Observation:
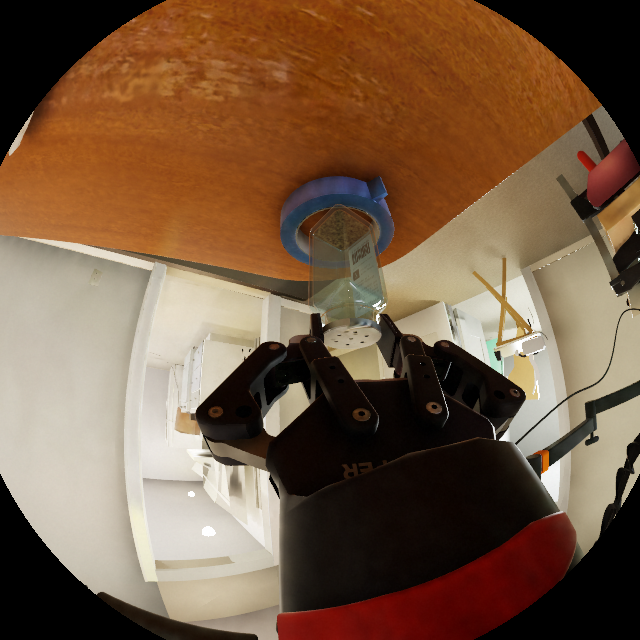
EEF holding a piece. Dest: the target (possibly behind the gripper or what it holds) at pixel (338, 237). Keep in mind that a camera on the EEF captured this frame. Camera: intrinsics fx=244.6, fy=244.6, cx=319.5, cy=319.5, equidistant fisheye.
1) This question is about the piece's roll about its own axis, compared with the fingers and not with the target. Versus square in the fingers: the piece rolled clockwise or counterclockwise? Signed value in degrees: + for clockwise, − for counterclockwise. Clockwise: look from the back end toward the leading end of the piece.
33
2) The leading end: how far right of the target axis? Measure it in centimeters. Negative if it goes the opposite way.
0.4
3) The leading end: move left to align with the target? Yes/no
yes
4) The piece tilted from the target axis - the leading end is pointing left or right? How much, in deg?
1 deg right
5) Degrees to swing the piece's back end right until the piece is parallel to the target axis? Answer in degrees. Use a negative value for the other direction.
1
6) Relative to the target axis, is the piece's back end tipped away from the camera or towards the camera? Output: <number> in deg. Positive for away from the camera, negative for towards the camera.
-5
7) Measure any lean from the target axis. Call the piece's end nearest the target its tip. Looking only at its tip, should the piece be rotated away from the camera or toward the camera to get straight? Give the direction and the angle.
Toward the camera, 5°
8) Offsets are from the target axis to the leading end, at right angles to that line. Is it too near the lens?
Yes
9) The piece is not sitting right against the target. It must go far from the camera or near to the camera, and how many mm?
Far from the camera, by 17 mm.
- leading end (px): [340, 227]
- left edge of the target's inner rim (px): [297, 242]
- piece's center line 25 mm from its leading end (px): [342, 247]
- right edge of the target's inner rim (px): [378, 233]
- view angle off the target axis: 48 deg
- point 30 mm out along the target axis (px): [340, 262]
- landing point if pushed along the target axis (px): [340, 224]
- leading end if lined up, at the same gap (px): [338, 240]
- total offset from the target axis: 1.8 cm
